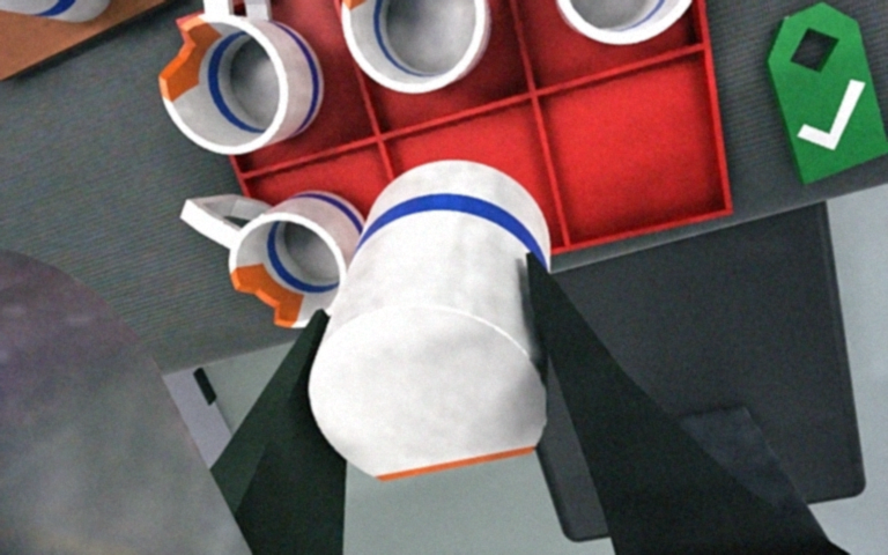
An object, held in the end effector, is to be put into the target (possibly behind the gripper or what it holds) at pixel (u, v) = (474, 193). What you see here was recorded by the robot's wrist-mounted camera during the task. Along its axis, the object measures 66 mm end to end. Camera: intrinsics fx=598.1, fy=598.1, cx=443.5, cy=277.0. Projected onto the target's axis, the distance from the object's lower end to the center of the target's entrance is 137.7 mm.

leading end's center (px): [455, 250]
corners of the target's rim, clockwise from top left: [381, 139], [531, 97], [565, 246], [424, 278]
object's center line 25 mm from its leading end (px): [447, 295]
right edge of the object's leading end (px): [549, 252]
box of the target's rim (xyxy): [381, 97, 565, 278]
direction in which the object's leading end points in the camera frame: [0.10, -0.48, 0.87]
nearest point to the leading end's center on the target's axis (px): [439, 295]
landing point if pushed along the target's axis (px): [484, 166]
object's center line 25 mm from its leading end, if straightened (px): [445, 281]

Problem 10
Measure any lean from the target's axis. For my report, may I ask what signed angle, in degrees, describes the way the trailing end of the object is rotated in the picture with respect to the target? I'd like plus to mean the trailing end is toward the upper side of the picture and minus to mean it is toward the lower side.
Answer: -8°

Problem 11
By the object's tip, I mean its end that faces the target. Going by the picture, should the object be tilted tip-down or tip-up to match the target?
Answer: tip-down

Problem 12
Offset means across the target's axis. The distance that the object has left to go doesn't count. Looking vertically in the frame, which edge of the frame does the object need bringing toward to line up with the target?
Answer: The bottom edge

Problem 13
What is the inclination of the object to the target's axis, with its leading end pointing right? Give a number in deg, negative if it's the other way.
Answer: -1

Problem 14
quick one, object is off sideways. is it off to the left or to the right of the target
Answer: to the right

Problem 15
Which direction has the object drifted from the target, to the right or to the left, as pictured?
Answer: It has drifted to the right.
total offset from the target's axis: 15 mm
